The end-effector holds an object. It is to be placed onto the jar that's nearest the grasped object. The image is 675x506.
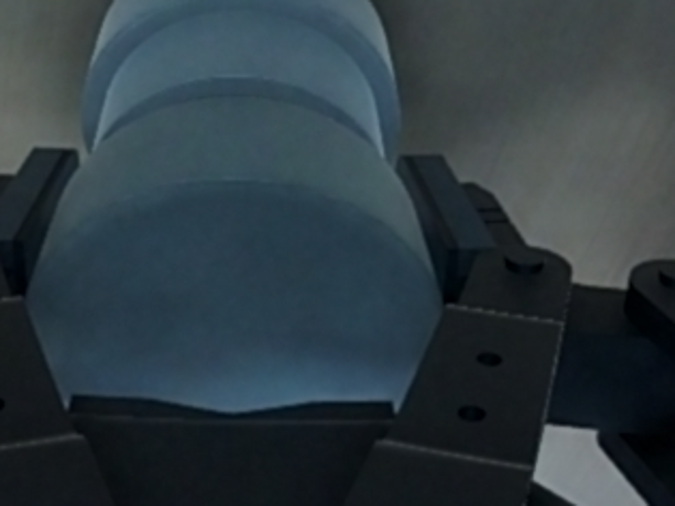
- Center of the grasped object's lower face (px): (235, 266)
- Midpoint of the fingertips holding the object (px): (236, 215)
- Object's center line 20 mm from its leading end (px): (233, 352)
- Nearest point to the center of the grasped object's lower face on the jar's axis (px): (235, 235)
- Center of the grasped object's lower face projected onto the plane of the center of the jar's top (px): (236, 235)
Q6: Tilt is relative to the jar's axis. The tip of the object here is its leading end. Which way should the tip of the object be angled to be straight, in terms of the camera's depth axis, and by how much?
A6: Toward the camera, 10°
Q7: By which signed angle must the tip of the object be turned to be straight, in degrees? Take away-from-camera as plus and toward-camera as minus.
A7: -10°
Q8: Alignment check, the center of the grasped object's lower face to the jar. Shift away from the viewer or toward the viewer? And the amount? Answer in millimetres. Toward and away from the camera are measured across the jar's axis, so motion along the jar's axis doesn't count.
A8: Toward, 6.0 mm
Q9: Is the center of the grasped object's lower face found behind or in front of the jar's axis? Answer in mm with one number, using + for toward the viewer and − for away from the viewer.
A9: -6.0
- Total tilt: 10°
